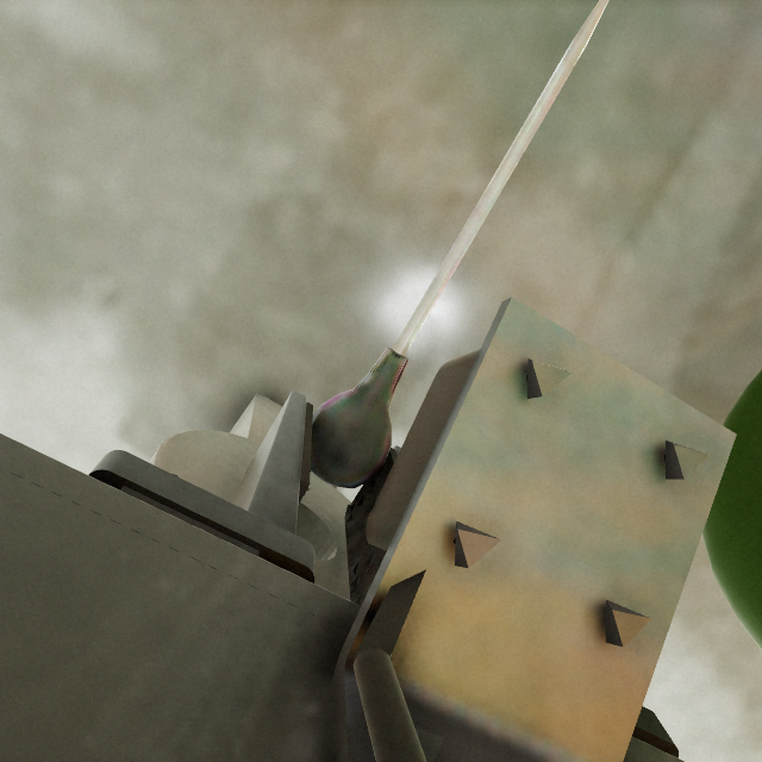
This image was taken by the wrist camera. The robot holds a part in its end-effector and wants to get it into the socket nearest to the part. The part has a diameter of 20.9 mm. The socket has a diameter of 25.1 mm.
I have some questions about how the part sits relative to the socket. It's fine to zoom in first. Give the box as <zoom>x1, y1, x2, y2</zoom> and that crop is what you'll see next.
<zoom>160, 230, 590, 660</zoom>
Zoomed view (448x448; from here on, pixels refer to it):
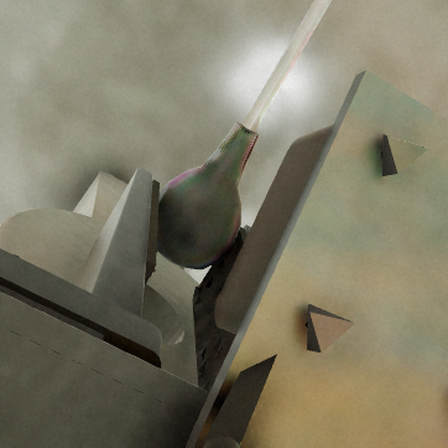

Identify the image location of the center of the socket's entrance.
(140, 305)

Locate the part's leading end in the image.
(172, 258)

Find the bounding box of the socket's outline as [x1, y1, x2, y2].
[94, 270, 184, 344]

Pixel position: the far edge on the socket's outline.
(152, 288)

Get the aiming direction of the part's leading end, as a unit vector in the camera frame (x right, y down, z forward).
[-0.50, 0.85, 0.15]

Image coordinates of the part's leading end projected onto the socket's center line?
(172, 262)

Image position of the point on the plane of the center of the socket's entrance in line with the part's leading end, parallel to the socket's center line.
(140, 302)

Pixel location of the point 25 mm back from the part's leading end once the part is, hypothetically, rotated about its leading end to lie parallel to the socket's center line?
(234, 174)

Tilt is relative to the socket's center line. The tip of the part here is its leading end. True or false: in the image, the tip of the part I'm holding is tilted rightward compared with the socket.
True

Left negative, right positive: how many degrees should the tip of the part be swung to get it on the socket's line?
-6°

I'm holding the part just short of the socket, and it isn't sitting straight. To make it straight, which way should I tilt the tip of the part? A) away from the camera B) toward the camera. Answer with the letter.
A

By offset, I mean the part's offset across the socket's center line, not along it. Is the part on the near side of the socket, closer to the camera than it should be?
No
